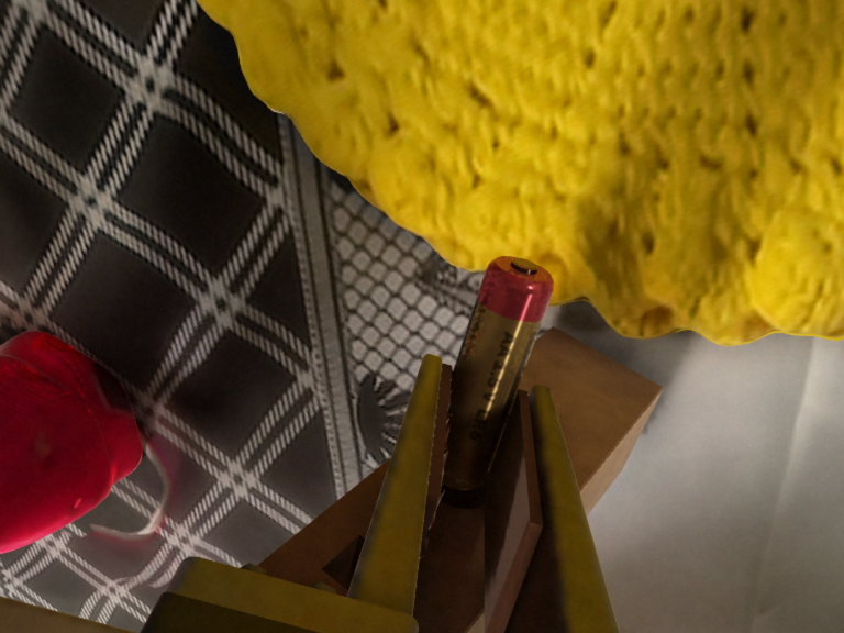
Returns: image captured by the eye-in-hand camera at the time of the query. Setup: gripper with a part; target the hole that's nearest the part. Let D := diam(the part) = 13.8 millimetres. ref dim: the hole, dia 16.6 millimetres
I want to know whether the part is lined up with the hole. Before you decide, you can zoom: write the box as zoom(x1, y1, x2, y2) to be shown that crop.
zoom(260, 240, 580, 560)
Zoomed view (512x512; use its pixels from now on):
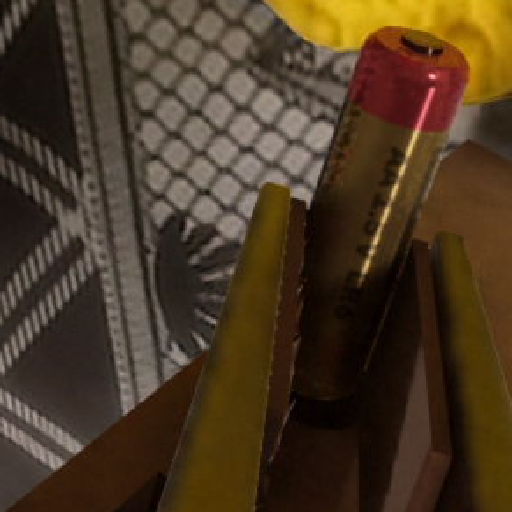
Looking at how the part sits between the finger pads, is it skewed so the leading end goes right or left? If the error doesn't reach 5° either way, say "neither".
neither
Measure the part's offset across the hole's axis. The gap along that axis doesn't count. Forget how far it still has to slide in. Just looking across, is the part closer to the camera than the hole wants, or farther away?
closer
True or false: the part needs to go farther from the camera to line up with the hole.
True
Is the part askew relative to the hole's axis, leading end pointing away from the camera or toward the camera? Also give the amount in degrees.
9° toward
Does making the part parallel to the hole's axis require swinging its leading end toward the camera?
No
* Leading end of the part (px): (309, 370)
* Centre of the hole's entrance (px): (317, 384)
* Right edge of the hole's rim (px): (373, 405)
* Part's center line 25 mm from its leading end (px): (363, 214)
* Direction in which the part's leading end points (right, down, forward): [-0.26, 0.88, 0.40]
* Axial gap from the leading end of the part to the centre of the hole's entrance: 4.4 mm
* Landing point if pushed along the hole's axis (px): (301, 393)
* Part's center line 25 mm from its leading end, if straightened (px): (359, 229)
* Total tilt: 9°
